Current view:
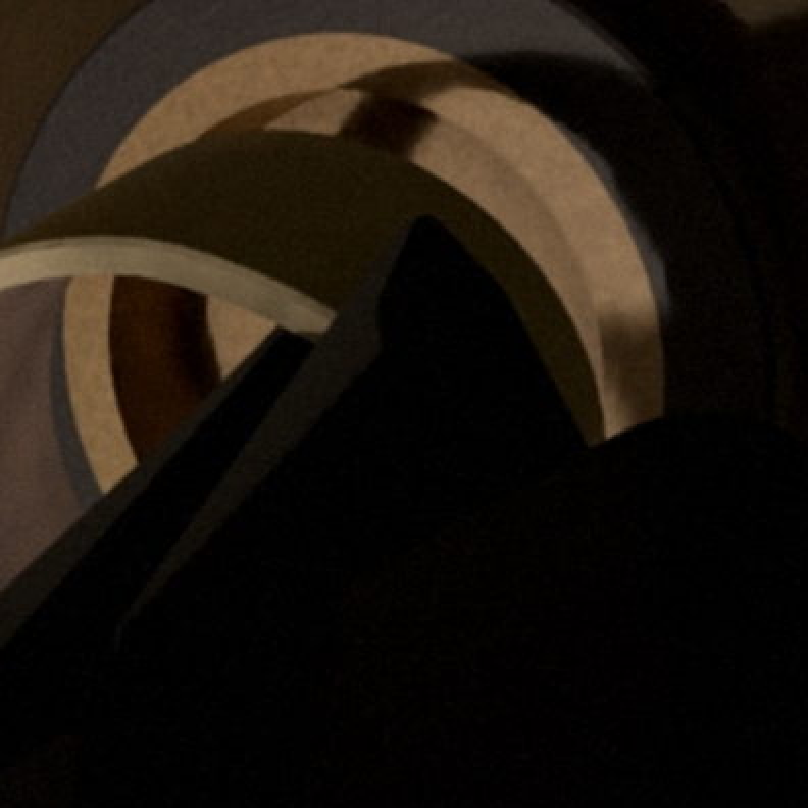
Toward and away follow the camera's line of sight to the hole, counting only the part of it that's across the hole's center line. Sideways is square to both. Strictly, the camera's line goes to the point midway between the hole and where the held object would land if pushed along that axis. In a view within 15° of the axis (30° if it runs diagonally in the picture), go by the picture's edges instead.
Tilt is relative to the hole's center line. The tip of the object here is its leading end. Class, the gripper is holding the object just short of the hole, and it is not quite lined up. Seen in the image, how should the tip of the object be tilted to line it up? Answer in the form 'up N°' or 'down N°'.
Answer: down 11°
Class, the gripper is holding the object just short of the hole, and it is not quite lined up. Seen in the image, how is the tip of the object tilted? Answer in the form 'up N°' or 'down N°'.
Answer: up 11°
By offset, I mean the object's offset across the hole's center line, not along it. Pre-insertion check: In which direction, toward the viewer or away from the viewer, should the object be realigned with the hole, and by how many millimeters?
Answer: Away from the viewer, 7.0 mm
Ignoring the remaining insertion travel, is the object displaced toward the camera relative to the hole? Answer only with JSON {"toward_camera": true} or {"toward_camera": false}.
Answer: {"toward_camera": true}
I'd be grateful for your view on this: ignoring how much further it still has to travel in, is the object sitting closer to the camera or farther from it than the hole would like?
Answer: closer
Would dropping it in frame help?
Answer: No
